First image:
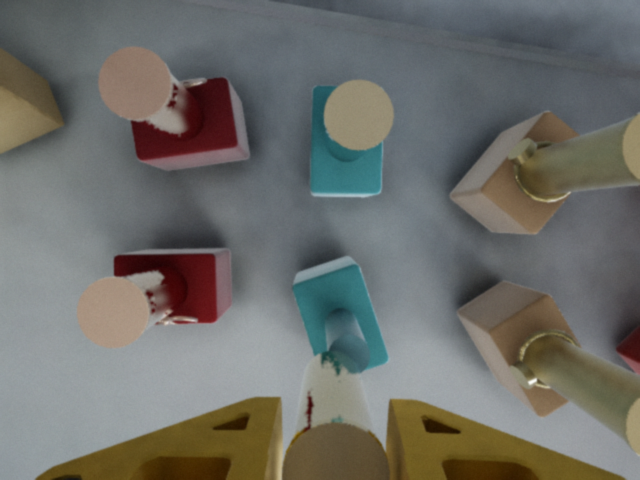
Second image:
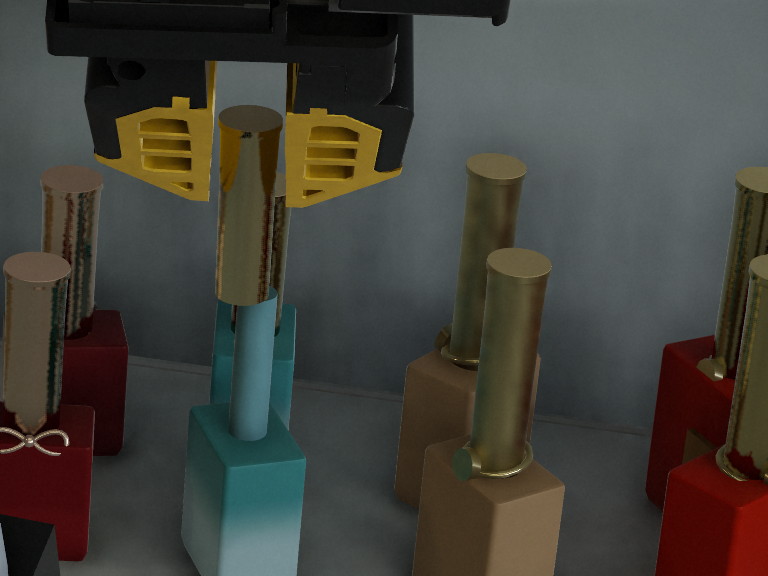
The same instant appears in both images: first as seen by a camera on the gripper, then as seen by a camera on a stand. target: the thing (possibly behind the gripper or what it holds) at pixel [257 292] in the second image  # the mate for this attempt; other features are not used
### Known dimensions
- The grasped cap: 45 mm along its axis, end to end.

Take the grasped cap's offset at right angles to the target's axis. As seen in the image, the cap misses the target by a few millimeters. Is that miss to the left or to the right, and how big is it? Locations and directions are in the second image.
To the left, 3.7 mm
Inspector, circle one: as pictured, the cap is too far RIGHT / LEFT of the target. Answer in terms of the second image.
Left
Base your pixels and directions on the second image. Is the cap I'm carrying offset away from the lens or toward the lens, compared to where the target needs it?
It's offset toward the lens.
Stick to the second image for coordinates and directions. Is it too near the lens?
Yes
